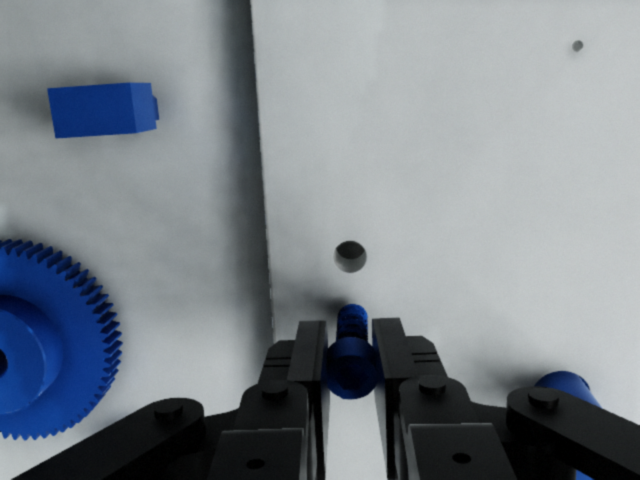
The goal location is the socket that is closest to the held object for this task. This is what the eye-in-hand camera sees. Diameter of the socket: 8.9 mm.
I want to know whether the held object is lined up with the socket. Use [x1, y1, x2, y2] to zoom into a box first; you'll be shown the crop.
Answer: [270, 200, 490, 420]
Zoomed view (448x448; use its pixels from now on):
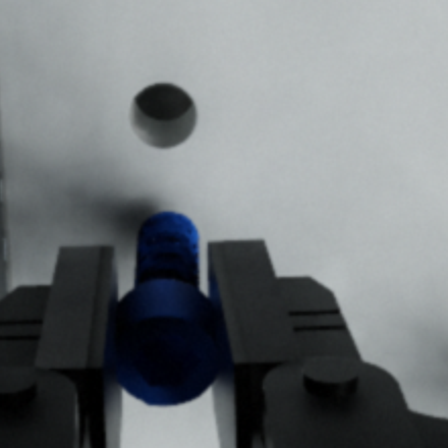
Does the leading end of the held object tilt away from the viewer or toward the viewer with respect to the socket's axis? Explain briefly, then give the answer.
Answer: If it were straight, the held object would be seen about 21° from end-on
It's seen about 30° from end-on
Its rear end leans 30 - 21 = 9° away from the viewer, so its leading end points toward the viewer
Final answer: toward
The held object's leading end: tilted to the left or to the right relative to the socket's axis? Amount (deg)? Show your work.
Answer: Leading end at (168, 237)
20 mm back along its center line: (165, 321)
If it were straight, that would be at (165, 296)
The difference has a component of 1.6 px to the right
At about 8.3 px/mm, that's 1.6 / 8.3 = 0.2 mm
Its rear end leans asin(0.2 / 20) = 1° that way, so its leading end points to the left
Final answer: 1° left
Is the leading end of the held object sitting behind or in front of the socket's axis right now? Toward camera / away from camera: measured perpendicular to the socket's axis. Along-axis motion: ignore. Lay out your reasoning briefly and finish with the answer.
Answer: Leading end at (168, 237), socket at (162, 116)
Gap along the axis ≈ 3.7 mm
Pushed straight in, it lands at (168, 227)
Its miss has a component of 111.1 px away from the viewer
Scale that way ≈ 6.98 px/mm
Offset = 111.1 / 6.98 = 15.9 mm
Final answer: behind
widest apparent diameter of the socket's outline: 67 px
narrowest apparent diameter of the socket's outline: 64 px
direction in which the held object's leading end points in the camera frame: [0.06, -0.40, 0.91]
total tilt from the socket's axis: 10°
